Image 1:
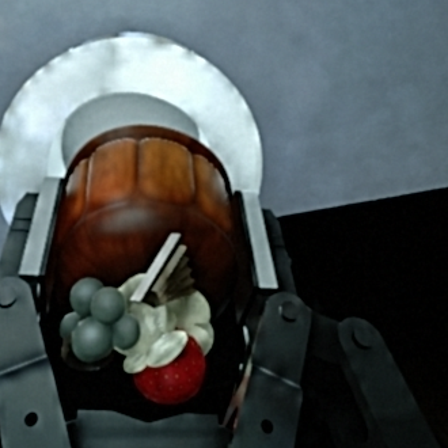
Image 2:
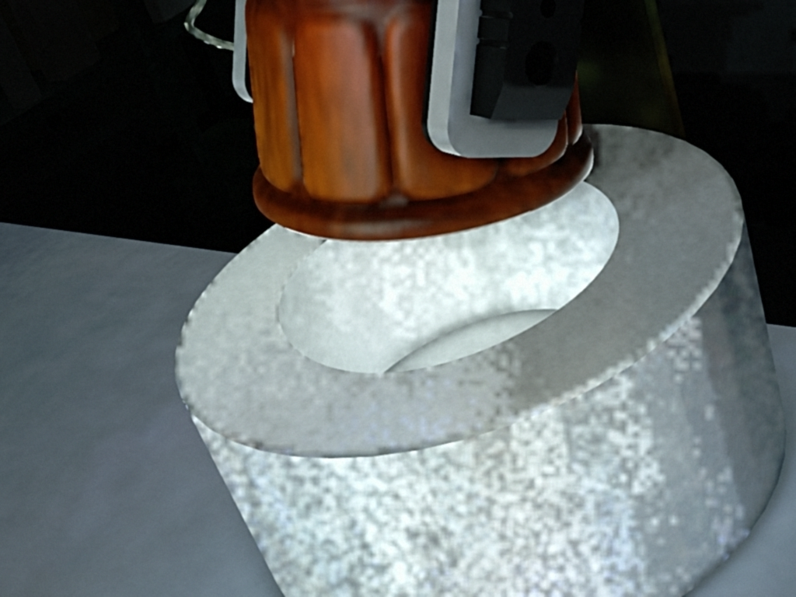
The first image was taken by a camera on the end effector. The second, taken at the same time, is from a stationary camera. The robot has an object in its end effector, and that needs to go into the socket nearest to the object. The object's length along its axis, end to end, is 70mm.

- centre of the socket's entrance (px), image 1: (130, 172)
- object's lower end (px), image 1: (146, 198)
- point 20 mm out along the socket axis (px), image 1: (130, 190)
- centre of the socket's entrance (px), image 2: (444, 260)
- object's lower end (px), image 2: (423, 179)
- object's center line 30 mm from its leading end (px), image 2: (403, 17)
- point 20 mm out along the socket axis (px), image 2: (411, 166)
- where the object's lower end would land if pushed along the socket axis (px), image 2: (443, 239)
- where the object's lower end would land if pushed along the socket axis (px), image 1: (145, 185)
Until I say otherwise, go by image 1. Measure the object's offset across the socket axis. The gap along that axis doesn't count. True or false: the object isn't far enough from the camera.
False
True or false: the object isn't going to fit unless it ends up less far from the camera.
True
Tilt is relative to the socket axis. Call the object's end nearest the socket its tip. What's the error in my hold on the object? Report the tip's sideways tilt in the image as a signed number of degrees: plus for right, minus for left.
3°
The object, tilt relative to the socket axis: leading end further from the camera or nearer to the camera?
nearer
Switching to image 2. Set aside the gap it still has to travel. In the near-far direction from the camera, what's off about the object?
It's too far from the camera.
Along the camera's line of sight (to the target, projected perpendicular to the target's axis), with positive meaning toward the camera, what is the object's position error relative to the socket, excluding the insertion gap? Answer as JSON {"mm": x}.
{"mm": -8.3}
